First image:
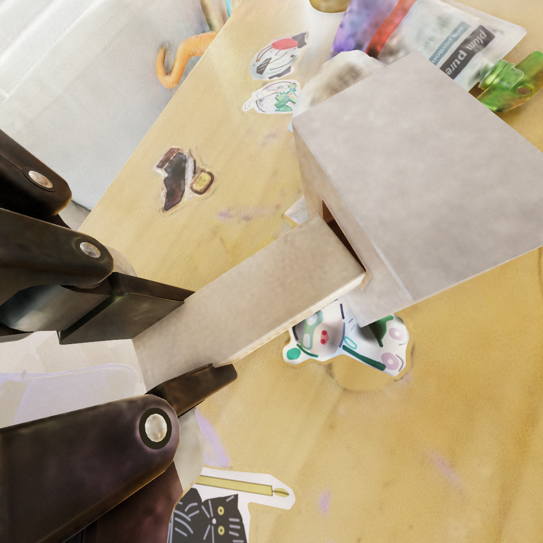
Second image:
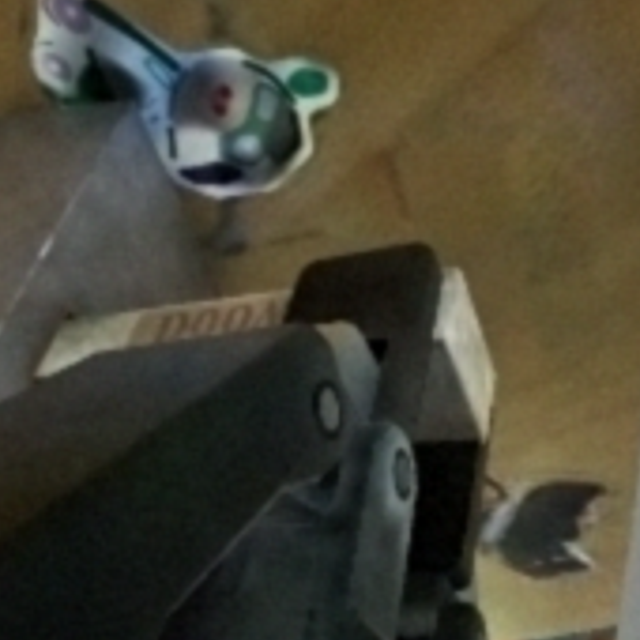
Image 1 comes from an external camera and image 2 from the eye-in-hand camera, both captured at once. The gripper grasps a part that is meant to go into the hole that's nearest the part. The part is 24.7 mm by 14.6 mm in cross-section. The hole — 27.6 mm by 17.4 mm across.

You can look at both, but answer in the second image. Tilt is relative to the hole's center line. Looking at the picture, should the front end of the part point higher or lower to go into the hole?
higher

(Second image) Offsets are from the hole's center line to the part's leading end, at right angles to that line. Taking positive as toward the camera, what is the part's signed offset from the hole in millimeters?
+2 mm

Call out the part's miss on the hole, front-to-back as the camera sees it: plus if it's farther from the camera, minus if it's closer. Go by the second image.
-2 mm

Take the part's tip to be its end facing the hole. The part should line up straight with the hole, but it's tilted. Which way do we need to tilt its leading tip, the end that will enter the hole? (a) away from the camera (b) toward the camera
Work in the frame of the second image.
b

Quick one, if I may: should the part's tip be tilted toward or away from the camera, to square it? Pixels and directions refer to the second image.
Toward

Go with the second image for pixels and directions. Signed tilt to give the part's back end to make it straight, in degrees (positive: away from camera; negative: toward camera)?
+5°
